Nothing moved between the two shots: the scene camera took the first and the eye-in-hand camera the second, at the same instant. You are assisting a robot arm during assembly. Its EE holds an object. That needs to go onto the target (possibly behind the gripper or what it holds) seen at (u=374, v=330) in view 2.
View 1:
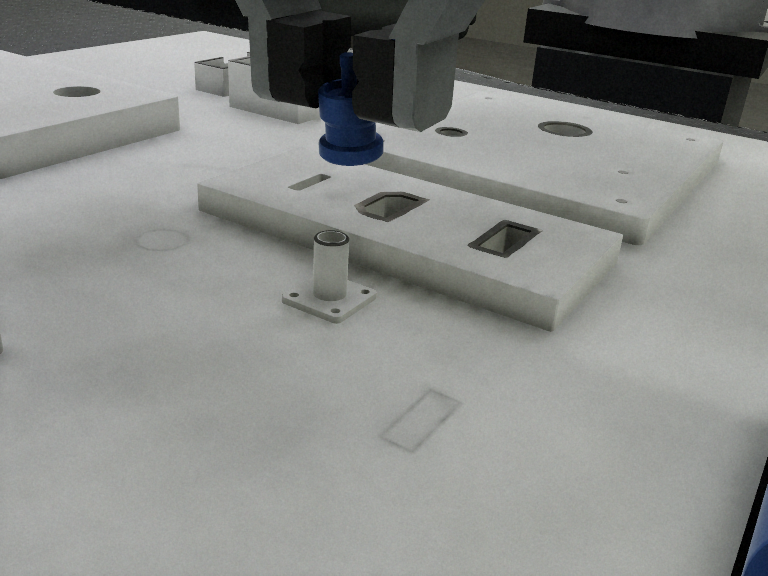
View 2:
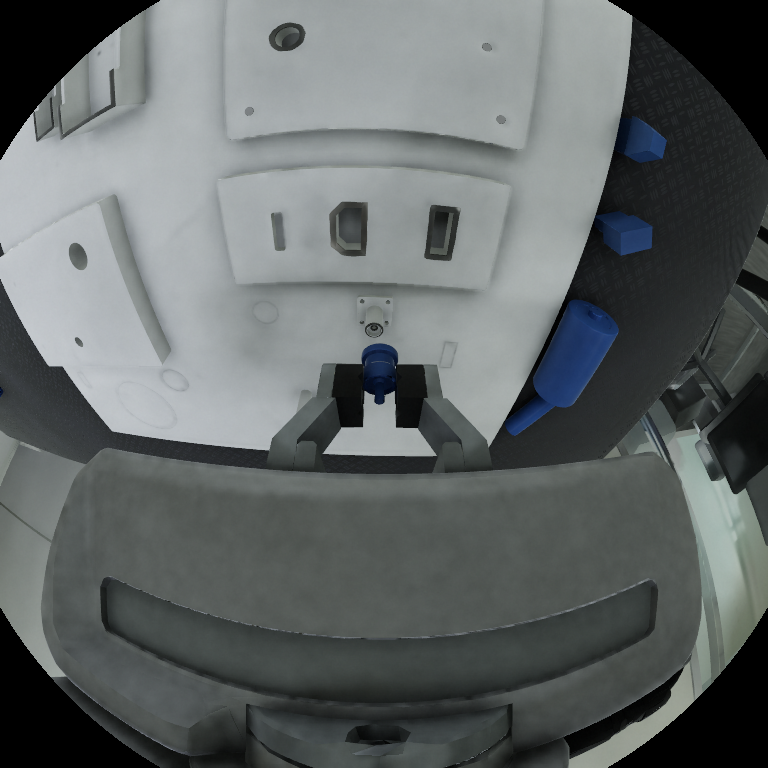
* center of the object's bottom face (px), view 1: [351, 153]
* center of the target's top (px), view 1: [331, 236]
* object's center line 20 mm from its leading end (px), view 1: [348, 65]
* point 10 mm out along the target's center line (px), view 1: [332, 197]
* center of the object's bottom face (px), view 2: [379, 355]
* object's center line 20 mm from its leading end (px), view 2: [379, 397]
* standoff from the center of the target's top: 20 mm
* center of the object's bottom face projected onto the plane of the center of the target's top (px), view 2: [379, 325]
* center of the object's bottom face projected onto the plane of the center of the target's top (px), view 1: [347, 235]
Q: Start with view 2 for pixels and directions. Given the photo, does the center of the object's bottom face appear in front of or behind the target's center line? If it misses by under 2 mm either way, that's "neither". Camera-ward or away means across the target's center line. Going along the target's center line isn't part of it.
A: in front
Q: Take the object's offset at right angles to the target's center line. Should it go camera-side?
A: No.
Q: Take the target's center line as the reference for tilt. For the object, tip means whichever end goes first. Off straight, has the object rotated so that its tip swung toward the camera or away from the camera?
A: Toward the camera
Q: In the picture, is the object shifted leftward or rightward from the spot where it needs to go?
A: It's shifted rightward.
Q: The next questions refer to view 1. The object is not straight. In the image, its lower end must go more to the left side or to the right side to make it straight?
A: left
